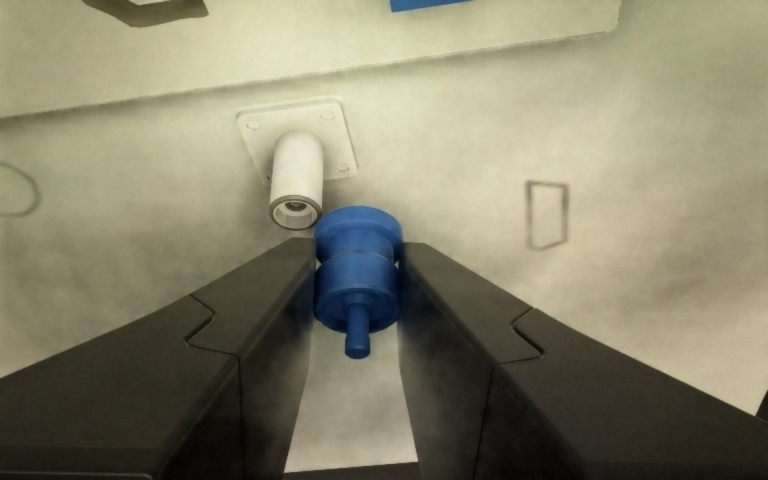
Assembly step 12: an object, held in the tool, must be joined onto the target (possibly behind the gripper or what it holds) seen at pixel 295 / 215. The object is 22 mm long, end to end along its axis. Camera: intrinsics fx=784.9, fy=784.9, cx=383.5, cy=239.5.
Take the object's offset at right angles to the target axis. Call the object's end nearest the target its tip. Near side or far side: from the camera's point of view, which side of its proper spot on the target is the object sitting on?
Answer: Far side
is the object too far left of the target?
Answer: no
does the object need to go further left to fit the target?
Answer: yes
